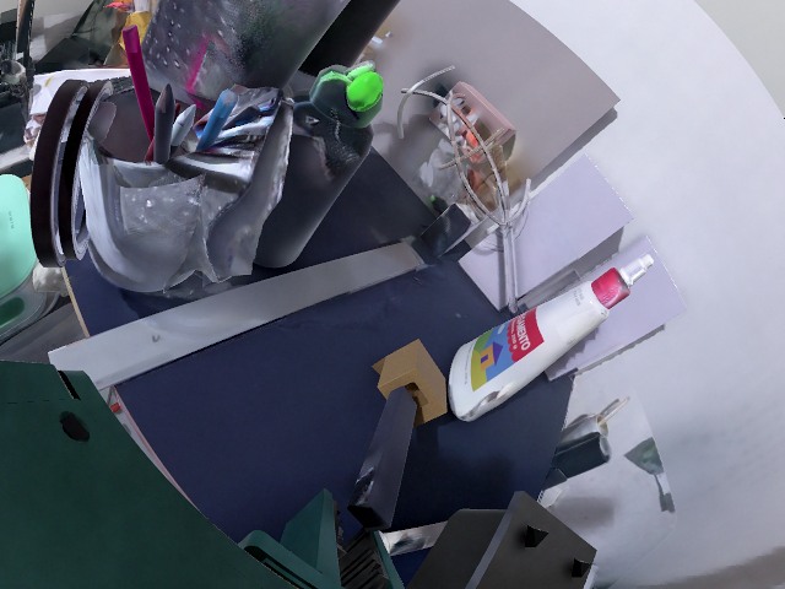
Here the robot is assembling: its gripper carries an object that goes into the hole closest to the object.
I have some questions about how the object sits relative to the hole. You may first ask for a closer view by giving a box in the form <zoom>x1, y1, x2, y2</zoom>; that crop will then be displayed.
<zoom>340, 340, 470, 470</zoom>
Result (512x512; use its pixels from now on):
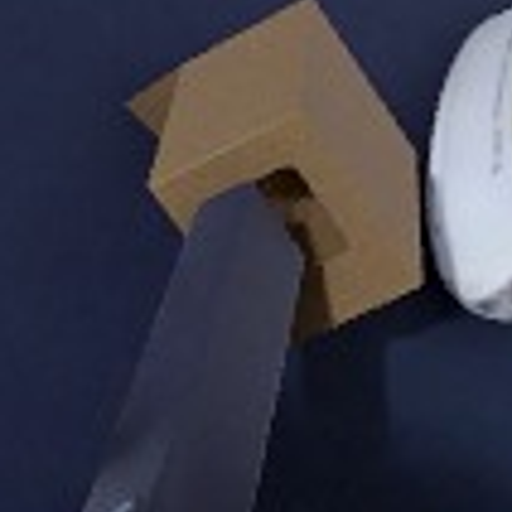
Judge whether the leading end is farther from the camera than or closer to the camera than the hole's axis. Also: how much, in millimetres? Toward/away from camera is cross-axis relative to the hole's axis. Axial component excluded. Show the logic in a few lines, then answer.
Leading end at [251, 230], hole at [288, 222]
Gap along the axis ≈ 9.7 mm
Pushed straight in, it lands at [257, 195]
Its miss has a component of 23.0 px closer to the camera
Scale that way ≈ 5.37 px/mm
Offset = 23.0 / 5.37 = 4.3 mm
Answer: 4.3 mm closer
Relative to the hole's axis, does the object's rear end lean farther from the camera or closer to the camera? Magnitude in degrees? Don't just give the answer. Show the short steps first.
Leading end at [251, 230]
50 mm back along its center line: [192, 440]
If it were straight, that would be at [215, 461]
The difference has a component of 16.4 px closer to the camera
At about 6.06 px/mm, that's 16.4 / 6.06 = 2.7 mm
Its rear end leans asin(2.7 / 50) = 3° that way, so its leading end points farther from the camera
Answer: 3° closer
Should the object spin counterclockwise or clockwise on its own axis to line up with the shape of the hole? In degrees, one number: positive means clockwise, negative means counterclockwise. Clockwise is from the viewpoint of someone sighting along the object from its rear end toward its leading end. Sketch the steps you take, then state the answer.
Across its leading end, its midline runs from [223, 188] to [280, 270]
Matched to the hole, that would run from [223, 188] to [280, 270]
So it's rolled about 0°
Answer: 0
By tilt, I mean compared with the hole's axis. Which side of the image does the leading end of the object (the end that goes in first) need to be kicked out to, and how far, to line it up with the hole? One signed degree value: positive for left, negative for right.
3°
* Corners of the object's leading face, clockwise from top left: [194, 202], [251, 174], [308, 257], [251, 283]
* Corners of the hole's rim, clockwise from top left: [222, 196], [291, 161], [353, 248], [285, 280]
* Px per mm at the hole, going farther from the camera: 5.3
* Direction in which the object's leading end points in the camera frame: [0.17, -0.22, 0.96]
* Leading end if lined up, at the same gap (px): [284, 258]
